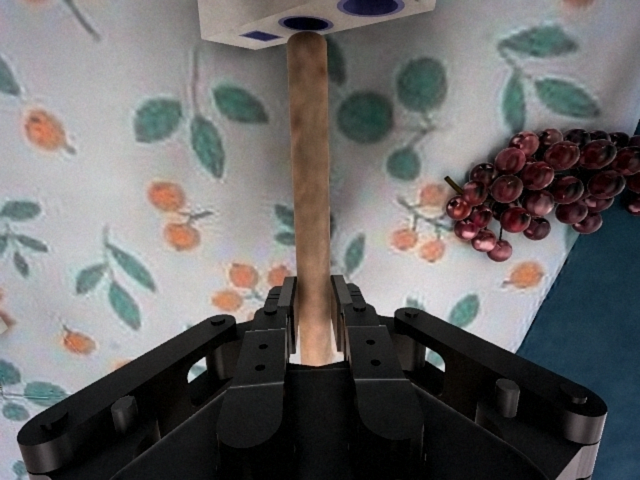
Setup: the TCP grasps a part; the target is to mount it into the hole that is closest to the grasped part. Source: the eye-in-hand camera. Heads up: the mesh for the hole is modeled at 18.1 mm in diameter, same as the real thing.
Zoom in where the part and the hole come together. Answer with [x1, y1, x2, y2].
[190, 0, 410, 220]
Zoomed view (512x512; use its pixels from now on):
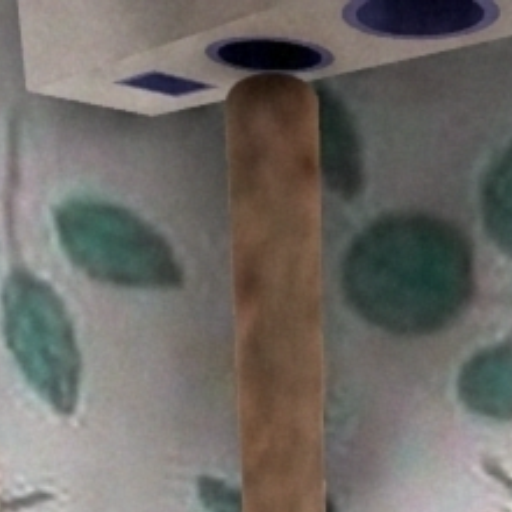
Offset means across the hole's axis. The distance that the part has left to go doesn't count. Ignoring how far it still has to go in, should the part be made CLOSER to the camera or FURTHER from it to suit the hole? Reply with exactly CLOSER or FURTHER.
CLOSER
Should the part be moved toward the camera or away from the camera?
toward the camera
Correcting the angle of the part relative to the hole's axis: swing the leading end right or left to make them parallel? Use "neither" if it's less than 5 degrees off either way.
neither
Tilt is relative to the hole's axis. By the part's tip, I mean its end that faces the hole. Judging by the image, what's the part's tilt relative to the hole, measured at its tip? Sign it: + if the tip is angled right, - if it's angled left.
-3°
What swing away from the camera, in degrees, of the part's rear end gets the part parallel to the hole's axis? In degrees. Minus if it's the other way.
8
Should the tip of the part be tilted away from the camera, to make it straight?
No
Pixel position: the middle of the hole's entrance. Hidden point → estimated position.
[269, 56]
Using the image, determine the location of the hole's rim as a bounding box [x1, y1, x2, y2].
[217, 40, 322, 70]
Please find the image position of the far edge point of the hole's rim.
[269, 70]
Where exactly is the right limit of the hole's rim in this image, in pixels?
[322, 59]
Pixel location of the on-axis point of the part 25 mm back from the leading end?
[275, 229]
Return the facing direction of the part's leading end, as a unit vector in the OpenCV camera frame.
[-0.02, -0.97, -0.25]
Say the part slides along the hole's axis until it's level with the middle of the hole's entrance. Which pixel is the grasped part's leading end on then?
[271, 65]
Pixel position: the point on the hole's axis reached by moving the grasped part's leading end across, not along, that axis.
[269, 71]
